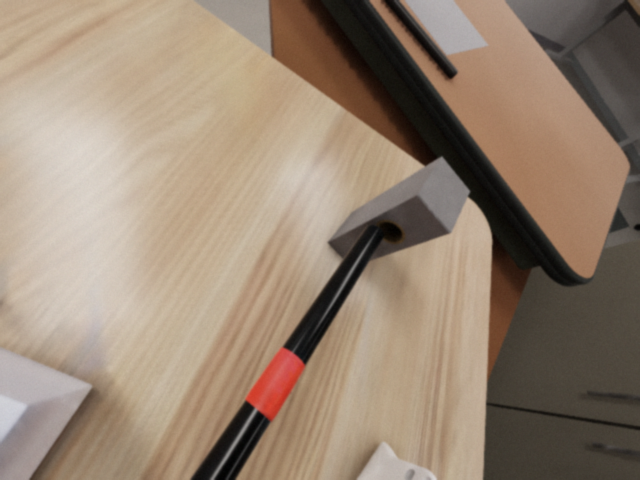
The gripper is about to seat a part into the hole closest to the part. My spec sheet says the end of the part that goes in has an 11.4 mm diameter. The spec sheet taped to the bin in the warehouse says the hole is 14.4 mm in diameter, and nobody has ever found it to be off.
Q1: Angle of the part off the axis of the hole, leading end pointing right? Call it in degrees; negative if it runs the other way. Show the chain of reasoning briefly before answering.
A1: Leading end at x=374, y=231
50 mm back along its center line: x=330, y=299
If it were straight, that would be at x=327, y=301
The difference has a component of 1.9 px right
At about 2.23 px/mm, that's 1.9 / 2.23 = 0.9 mm
Its tail end leans asin(0.9 / 50) = 1° that way, so its leading end points left
So: -1
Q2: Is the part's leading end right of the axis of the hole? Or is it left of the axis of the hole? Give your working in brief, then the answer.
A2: Leading end at x=374, y=231, hole at x=389, y=232
Gap along the axis ≈ 5.5 mm
Pushed straight in, it lands at x=379, y=225
Its miss has a component of 12.5 px left
Scale that way ≈ 1.81 px/mm
Offset = 12.5 / 1.81 = 6.9 mm
So: left
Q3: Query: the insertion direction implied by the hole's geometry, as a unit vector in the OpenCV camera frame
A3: [0.54, -0.65, 0.54]
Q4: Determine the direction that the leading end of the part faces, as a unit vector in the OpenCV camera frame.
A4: [0.52, -0.63, 0.58]
